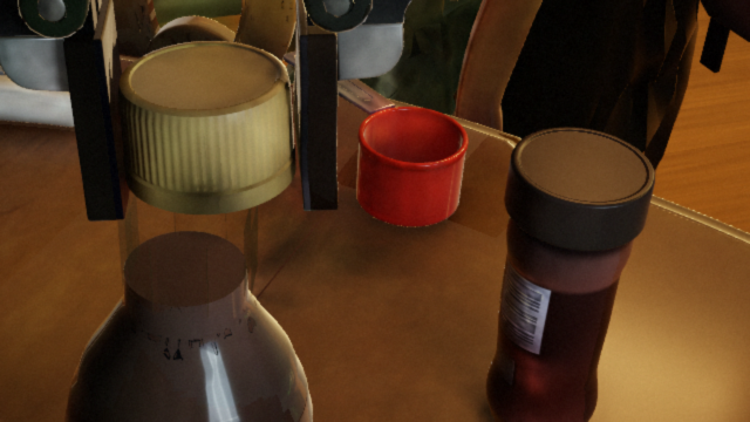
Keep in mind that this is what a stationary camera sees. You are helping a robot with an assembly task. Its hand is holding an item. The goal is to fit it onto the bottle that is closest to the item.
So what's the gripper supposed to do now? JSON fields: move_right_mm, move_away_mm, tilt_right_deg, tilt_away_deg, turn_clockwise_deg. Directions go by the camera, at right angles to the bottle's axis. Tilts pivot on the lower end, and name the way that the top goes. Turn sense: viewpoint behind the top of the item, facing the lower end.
{"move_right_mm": -4.6, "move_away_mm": -1.7, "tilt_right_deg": 3, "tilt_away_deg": -4, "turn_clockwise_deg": 0}
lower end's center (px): [211, 169]
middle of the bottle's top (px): [188, 209]
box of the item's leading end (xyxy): [125, 128, 295, 214]
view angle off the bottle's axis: 54 deg
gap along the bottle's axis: 8 mm
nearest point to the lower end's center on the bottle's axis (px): [187, 174]
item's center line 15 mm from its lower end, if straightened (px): [210, 103]
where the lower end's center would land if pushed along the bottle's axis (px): [211, 204]
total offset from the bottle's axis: 5 mm
